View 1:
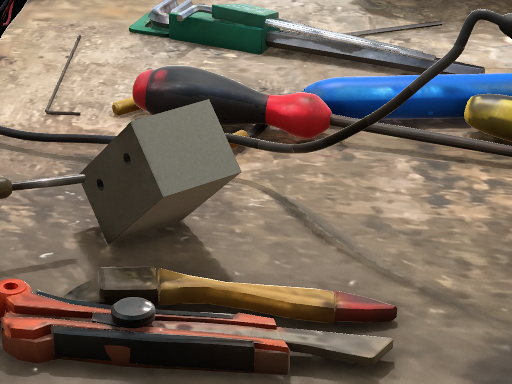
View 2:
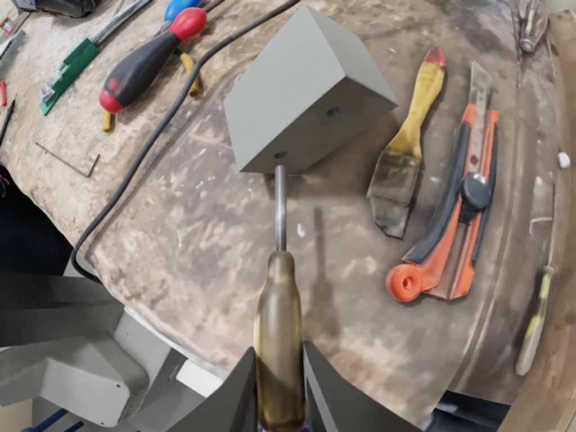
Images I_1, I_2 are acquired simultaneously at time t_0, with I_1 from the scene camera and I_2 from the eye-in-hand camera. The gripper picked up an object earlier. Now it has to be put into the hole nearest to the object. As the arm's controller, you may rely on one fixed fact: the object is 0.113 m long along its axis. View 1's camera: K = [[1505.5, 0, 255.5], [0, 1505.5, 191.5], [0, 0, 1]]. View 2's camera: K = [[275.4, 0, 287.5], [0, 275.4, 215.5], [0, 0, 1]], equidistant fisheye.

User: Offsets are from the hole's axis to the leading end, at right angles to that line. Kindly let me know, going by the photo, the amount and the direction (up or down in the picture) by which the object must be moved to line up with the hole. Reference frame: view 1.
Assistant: Down, 5.2 mm
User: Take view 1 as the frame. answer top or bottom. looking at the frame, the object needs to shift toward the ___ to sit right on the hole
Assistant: bottom
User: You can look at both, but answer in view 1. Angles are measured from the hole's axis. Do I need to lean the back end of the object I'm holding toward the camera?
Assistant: Yes.
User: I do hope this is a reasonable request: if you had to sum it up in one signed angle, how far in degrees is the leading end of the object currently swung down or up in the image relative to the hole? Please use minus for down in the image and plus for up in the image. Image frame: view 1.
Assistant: -10°
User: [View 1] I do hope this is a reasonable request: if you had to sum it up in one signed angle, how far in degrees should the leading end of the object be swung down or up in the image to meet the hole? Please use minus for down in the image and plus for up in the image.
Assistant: +10°
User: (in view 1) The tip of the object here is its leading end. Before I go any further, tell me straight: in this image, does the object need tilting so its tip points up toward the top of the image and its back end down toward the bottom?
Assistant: Yes
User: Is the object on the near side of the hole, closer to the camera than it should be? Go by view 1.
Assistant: Yes
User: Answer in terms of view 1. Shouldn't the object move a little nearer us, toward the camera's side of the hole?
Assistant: No
